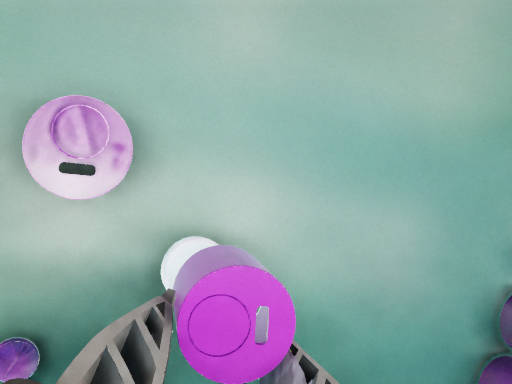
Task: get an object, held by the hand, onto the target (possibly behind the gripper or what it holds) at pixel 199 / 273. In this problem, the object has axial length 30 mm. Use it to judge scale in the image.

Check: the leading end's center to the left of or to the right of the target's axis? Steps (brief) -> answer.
Leading end at (221, 292), target at (199, 273)
Gap along the axis ≈ 23.0 mm
Pushed straight on, it lands at (202, 277)
Its miss has a component of 3.7 px to the right
Scale that way ≈ 2.99 px/mm
Offset = 3.7 / 2.99 = 1.2 mm
So: Right
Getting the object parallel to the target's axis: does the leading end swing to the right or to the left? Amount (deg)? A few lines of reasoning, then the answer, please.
Leading end at (221, 292)
30 mm back along its center line: (237, 325)
If it were straight, that would be at (255, 320)
The difference has a component of 17.4 px to the left
At about 4.2 px/mm, that's 17.4 / 4.2 = 4.1 mm
Its tail end leans asin(4.1 / 30) = 8° that way, so its leading end points to the right
So: 8 degrees left
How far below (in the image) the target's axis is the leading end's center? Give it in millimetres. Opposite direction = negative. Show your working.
Leading end at (221, 292), target at (199, 273)
Gap along the axis ≈ 23.0 mm
Pushed straight on, it lands at (202, 277)
Its miss has a component of 4.3 px toward the bottom of the picture
Scale that way ≈ 3.03 px/mm
Offset = 4.3 / 3.03 = 1.4 mm
So: 1.4
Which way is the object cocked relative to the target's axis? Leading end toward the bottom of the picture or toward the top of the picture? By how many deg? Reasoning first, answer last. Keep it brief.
Leading end at (221, 292)
30 mm back along its center line: (237, 325)
If it were straight, that would be at (255, 320)
The difference has a component of 4.2 px toward the bottom of the picture
At about 4.37 px/mm, that's 4.2 / 4.37 = 1.0 mm
Its tail end leans asin(1.0 / 30) = 2° that way, so its leading end points toward the top of the picture
So: 2 degrees up
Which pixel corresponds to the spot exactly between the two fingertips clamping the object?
(228, 288)
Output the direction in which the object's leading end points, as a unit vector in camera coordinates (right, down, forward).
[-0.20, -0.05, 0.98]
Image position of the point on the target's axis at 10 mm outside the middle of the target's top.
(206, 278)
